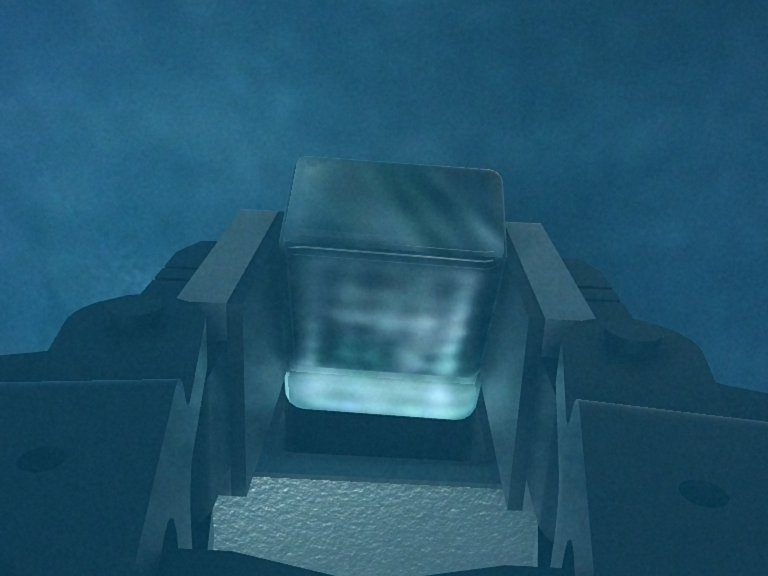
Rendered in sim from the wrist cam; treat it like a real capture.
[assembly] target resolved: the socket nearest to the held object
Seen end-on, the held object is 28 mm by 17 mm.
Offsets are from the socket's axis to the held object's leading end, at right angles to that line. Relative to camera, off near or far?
Near

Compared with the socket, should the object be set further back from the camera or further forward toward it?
Further back

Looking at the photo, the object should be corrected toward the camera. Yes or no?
No

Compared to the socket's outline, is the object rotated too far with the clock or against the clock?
with

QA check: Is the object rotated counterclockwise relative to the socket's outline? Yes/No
No

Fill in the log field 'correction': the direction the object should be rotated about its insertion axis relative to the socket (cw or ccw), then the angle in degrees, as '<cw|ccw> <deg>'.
ccw 2

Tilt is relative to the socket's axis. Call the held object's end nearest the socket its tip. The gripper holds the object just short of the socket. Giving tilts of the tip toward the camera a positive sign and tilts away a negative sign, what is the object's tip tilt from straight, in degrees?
-29°
